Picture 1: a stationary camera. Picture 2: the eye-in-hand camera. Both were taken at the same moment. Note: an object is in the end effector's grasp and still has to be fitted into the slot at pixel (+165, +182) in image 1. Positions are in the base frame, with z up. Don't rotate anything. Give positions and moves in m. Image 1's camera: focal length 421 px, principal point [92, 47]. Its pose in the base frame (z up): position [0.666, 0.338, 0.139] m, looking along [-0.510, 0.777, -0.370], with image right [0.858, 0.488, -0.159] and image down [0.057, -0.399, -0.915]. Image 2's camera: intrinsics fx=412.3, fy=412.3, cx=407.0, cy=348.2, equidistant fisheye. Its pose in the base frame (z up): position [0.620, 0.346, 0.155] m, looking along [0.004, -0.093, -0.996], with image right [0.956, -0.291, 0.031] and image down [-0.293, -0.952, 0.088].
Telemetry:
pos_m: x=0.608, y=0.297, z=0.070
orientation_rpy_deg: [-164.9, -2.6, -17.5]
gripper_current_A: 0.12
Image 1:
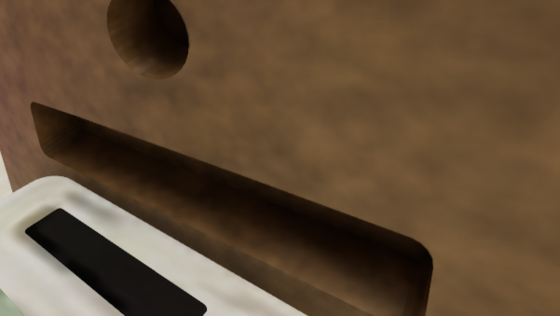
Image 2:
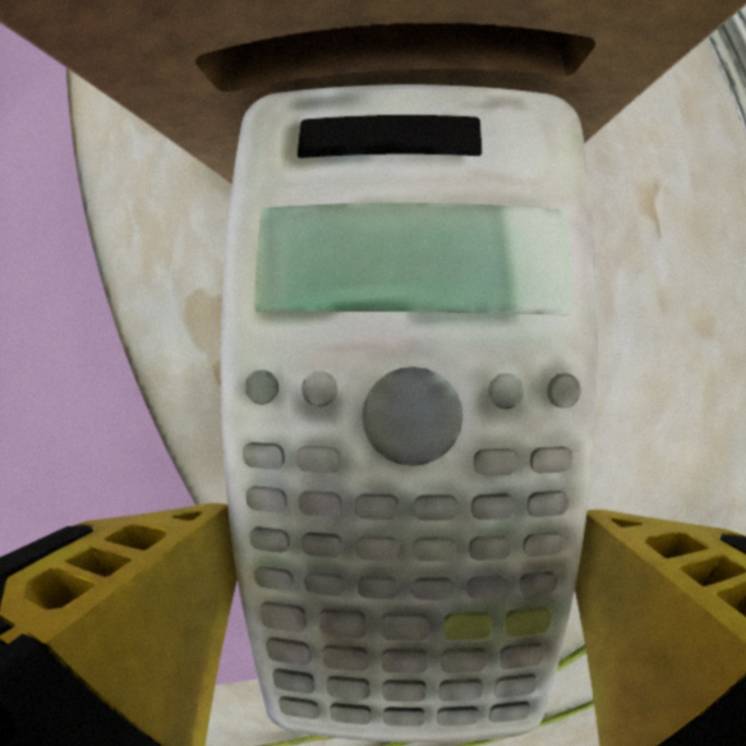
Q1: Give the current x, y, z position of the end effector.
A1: x=0.608, y=0.297, z=0.070
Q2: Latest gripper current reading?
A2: 0.12 A
